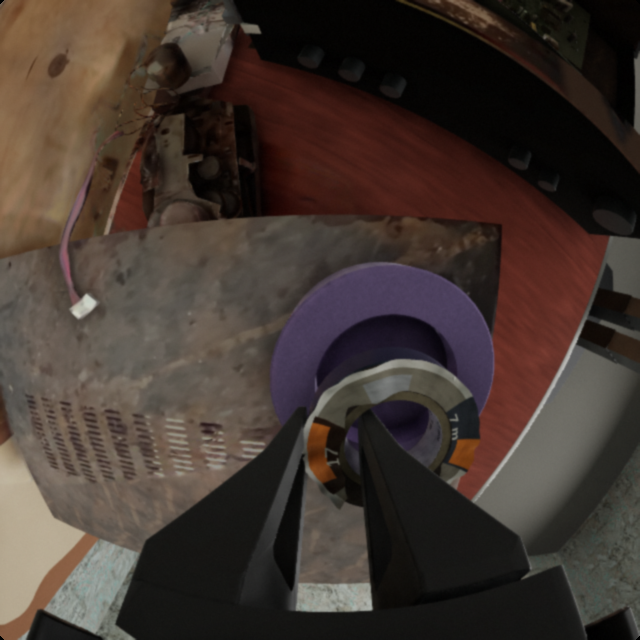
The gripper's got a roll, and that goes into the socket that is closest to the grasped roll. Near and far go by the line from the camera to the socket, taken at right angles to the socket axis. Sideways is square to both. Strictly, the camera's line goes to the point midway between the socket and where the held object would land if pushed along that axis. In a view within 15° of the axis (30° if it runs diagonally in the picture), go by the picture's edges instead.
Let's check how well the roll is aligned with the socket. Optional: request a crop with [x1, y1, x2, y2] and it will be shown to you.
[230, 260, 490, 520]
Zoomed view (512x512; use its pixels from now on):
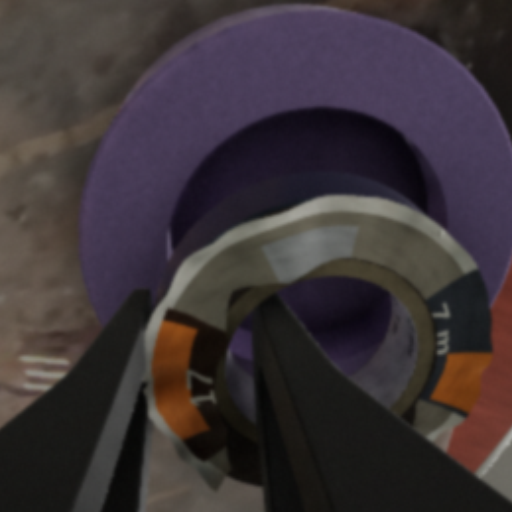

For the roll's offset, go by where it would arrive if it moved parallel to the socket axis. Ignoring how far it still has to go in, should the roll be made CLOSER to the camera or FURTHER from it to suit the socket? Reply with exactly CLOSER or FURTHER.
CLOSER

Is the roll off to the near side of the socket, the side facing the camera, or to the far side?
far

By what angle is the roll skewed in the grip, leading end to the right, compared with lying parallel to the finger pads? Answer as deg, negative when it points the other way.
1

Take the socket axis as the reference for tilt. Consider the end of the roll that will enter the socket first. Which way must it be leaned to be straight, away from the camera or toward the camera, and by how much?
Toward the camera, 4°
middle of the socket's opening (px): (312, 249)
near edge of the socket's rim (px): (264, 117)
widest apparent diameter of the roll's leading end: 303 px
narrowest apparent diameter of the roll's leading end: 262 px
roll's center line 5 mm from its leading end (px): (312, 331)
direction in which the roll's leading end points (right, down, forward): [0.05, -0.15, 0.99]
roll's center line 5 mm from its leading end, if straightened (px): (313, 332)
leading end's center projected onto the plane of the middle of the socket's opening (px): (297, 282)
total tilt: 4 deg
